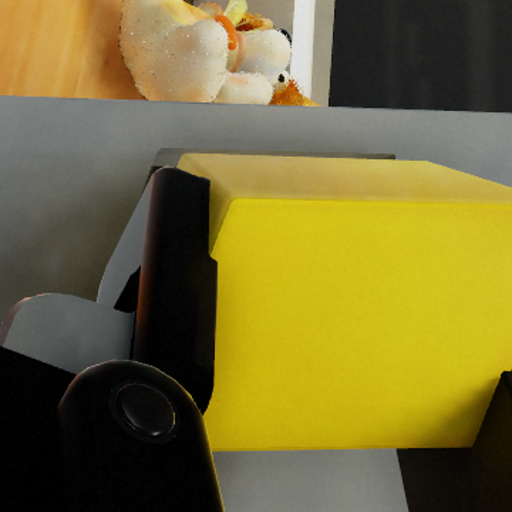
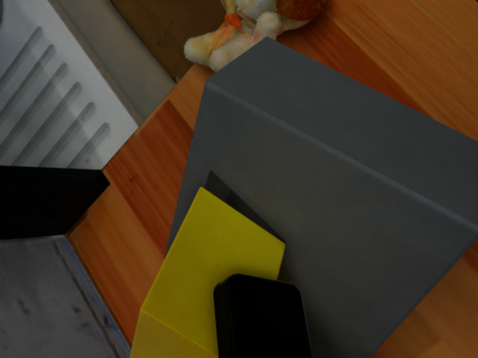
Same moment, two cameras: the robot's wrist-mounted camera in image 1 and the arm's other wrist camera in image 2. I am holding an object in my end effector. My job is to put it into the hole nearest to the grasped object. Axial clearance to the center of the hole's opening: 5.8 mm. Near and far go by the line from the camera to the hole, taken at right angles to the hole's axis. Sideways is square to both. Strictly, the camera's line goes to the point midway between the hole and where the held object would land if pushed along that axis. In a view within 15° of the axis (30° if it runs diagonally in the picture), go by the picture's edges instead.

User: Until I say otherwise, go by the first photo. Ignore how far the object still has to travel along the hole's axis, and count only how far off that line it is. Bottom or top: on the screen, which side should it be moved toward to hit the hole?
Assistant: top

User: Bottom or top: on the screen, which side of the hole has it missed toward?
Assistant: bottom

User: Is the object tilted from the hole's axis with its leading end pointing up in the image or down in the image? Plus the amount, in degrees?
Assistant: up, 14.3 degrees

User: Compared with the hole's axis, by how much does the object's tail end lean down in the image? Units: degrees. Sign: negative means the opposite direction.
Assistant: 14.3

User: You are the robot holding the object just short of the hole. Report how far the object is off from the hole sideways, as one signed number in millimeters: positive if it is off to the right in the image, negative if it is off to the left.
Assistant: +2.2 mm
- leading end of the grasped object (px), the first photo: x=274, y=244
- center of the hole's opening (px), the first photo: x=251, y=237
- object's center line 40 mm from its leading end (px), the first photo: x=360, y=325
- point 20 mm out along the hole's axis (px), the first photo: x=281, y=231
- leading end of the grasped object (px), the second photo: x=227, y=258
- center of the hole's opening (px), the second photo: x=231, y=248
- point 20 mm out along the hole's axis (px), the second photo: x=196, y=293
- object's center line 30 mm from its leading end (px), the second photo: x=195, y=347
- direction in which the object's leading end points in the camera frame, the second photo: [0.25, -0.62, 0.75]
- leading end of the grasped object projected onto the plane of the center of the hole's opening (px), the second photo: x=236, y=246
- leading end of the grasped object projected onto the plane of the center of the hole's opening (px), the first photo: x=265, y=245

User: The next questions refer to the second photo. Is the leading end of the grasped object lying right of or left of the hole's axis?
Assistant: right

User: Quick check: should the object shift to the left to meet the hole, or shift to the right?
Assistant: It should shift to the left.
